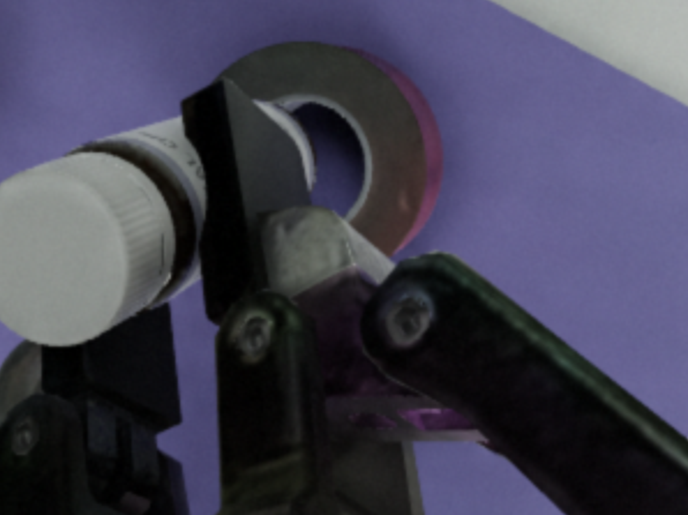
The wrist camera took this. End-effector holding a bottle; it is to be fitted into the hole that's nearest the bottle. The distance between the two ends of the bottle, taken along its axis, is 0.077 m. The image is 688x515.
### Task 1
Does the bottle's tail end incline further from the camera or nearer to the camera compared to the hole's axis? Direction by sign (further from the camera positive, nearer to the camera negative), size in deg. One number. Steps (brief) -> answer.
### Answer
Leading end at (257, 161)
50 mm back along its center line: (142, 215)
If it were straight, that would be at (150, 189)
The difference has a component of 15.1 px further from the camera
At about 6.58 px/mm, that's 15.1 / 6.58 = 2.3 mm
Its tail end leans asin(2.3 / 50) = 3° that way, so its leading end points nearer to the camera
Answer: 3
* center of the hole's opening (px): (302, 166)
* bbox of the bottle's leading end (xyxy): [198, 98, 319, 224]
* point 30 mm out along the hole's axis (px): (259, 180)
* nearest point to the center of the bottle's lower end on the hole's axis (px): (263, 178)
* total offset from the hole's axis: 3.3 mm
